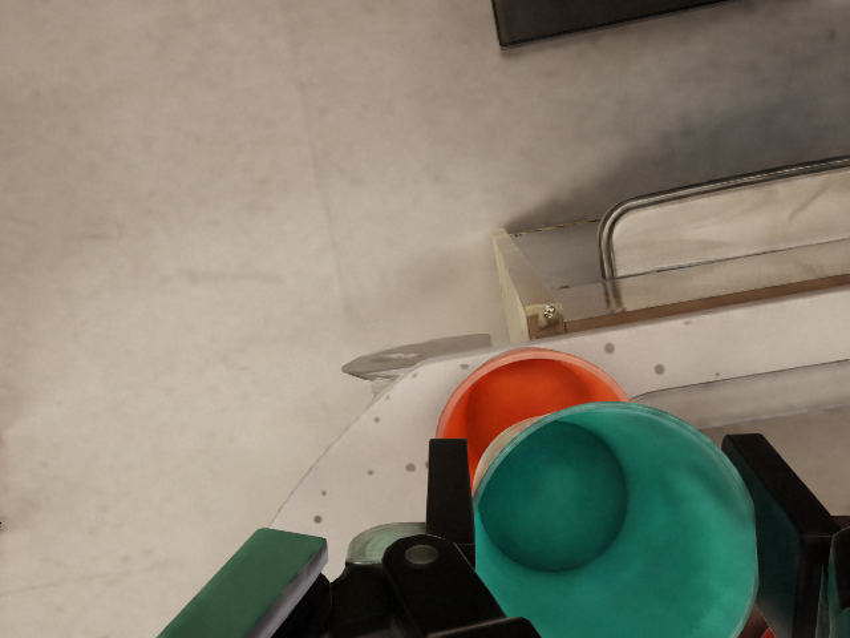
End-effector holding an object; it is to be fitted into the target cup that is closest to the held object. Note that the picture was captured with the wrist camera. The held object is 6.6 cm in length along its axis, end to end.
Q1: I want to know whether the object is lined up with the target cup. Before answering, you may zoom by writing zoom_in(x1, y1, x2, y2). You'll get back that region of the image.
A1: zoom_in(230, 128, 740, 638)
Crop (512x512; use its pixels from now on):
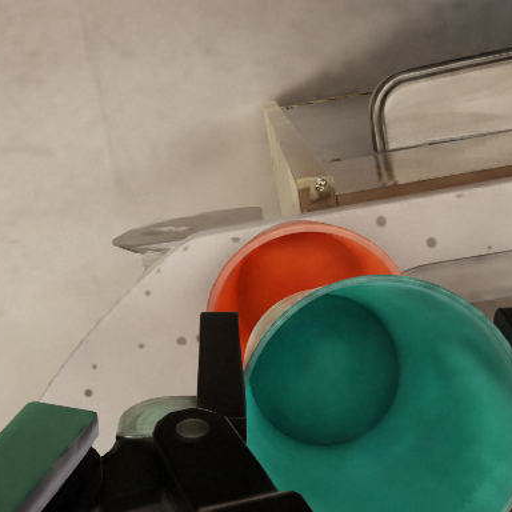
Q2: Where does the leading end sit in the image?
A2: [322, 368]
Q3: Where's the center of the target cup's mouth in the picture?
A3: [310, 327]
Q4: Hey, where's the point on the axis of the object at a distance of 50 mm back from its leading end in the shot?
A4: [365, 406]
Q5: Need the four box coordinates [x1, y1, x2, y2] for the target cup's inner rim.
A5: [213, 232, 407, 419]
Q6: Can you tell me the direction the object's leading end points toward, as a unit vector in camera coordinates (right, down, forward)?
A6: [-0.02, 0.05, 1.00]
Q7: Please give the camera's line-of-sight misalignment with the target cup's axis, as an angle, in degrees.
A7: 18°
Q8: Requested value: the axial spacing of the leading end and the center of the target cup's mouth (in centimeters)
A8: 4.10 cm
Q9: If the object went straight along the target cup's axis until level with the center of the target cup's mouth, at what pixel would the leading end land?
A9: [309, 317]
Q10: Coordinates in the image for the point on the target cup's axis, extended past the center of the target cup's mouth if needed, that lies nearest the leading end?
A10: [323, 379]
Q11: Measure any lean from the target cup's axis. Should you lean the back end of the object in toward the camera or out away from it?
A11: away
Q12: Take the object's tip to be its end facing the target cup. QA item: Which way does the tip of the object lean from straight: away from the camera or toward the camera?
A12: The tip leans 11° away from the camera.
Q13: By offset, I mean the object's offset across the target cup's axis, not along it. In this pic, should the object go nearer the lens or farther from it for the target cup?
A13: Farther
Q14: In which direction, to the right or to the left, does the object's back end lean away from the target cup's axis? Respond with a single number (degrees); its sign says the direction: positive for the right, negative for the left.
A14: 7
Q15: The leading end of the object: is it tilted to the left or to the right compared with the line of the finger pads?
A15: Left
